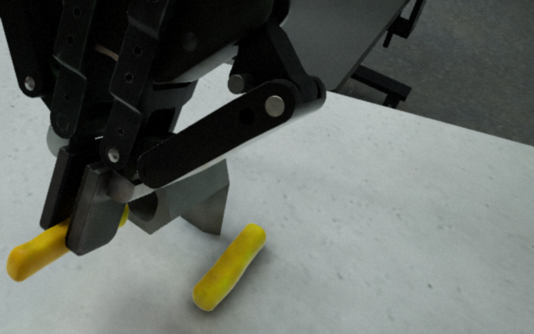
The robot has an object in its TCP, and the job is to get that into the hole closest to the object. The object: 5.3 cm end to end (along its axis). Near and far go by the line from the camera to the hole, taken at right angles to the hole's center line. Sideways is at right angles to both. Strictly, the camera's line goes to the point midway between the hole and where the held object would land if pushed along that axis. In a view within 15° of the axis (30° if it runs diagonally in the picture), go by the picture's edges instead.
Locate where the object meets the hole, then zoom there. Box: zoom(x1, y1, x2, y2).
zoom(0, 140, 170, 310)
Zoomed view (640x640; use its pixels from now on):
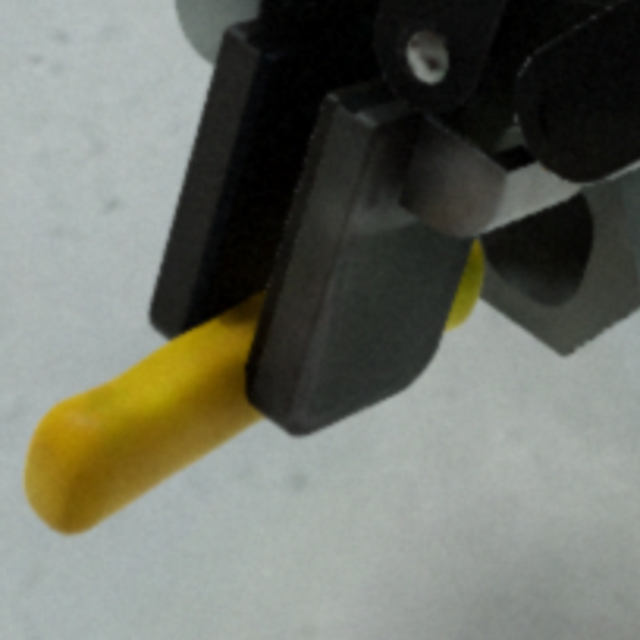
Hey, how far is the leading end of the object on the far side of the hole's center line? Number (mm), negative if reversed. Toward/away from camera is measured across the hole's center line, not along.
9.3
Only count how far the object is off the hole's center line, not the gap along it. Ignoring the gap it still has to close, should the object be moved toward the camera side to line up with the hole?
Yes
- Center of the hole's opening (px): (535, 228)
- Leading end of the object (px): (457, 261)
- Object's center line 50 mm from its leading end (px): (73, 464)
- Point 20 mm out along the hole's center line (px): (406, 301)
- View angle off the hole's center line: 47.7°
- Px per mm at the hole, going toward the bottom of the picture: 9.0
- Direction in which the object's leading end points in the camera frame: [0.48, -0.31, 0.82]
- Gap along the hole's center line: 3.8 mm
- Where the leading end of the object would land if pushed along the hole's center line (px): (481, 248)
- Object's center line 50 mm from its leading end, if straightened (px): (78, 472)
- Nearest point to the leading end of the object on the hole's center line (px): (512, 241)
